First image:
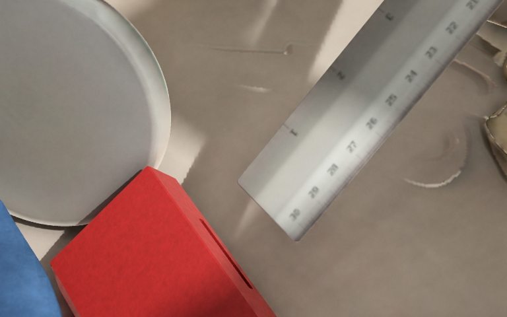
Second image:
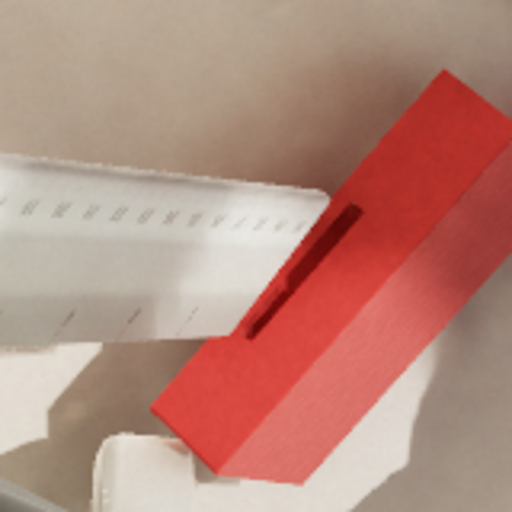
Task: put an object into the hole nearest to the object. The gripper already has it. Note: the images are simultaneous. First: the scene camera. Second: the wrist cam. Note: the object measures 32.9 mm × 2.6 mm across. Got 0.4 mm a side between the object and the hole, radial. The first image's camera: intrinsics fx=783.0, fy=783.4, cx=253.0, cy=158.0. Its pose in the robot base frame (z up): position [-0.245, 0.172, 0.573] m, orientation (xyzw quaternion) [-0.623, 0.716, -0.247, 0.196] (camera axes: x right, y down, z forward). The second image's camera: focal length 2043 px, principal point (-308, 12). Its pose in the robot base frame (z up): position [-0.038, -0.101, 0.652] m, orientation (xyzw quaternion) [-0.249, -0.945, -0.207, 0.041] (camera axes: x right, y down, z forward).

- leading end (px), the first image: (265, 212)
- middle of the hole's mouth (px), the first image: (225, 252)
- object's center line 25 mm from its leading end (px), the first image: (311, 157)
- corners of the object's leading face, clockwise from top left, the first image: (234, 181), (237, 183), (298, 244), (295, 243)
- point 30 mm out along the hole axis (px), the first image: (286, 195)
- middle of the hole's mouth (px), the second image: (301, 272)
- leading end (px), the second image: (275, 264)
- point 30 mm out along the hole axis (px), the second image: (248, 251)
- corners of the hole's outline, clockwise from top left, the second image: (351, 200), (365, 211), (250, 342), (238, 331)
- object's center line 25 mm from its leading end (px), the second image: (226, 262)
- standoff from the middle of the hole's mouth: 21.0 mm
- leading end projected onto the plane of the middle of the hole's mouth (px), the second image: (311, 278)
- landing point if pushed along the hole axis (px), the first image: (222, 252)
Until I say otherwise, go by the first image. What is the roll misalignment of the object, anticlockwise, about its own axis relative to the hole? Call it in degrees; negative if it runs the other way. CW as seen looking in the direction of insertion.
2
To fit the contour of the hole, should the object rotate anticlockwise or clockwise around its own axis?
clockwise
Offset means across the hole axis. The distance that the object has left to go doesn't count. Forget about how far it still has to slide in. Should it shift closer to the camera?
No
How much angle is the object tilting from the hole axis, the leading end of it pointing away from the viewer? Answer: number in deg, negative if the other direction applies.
1
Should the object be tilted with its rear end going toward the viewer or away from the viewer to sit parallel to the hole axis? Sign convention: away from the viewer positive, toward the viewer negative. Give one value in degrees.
1
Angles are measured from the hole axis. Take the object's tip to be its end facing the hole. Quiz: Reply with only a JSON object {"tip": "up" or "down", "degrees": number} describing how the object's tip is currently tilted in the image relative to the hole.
{"tip": "down", "degrees": 7}
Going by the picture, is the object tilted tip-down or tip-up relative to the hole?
tip-down
